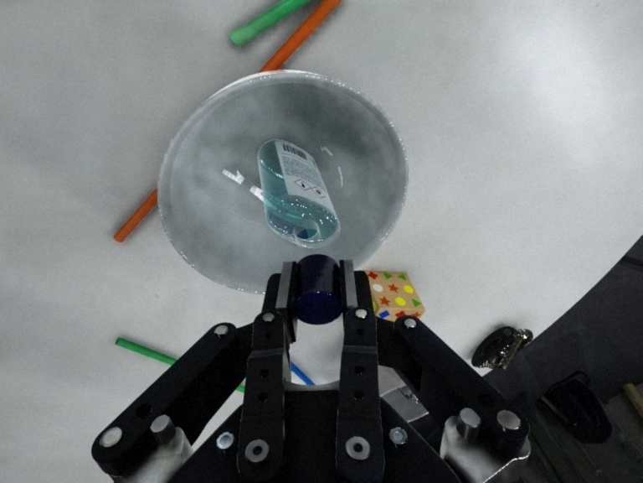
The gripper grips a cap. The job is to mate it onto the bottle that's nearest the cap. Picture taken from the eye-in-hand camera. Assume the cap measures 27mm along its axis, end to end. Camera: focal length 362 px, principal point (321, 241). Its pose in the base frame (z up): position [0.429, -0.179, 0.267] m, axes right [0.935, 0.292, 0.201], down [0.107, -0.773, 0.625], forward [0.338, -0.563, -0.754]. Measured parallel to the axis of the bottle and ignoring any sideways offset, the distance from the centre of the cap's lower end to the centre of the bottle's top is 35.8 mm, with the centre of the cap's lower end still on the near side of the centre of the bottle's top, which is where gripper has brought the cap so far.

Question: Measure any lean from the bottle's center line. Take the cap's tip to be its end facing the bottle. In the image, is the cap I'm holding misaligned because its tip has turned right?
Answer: Yes
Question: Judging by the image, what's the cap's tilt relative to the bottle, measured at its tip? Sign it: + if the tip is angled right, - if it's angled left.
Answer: 11°
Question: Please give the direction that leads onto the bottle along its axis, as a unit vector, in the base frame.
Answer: [0.00, 0.00, -1.00]
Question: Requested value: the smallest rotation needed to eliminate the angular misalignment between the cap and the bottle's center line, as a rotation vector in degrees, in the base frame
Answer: [-3, 10, 0]
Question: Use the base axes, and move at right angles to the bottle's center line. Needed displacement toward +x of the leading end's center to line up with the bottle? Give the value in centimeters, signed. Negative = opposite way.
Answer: 0.00
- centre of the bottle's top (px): (306, 229)
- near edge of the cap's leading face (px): (312, 254)
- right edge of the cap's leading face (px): (339, 267)
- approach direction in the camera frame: [-0.20, -0.63, 0.75]
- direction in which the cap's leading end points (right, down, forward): [-0.01, -0.64, 0.77]
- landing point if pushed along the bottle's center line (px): (306, 229)
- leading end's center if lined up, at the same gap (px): (317, 270)
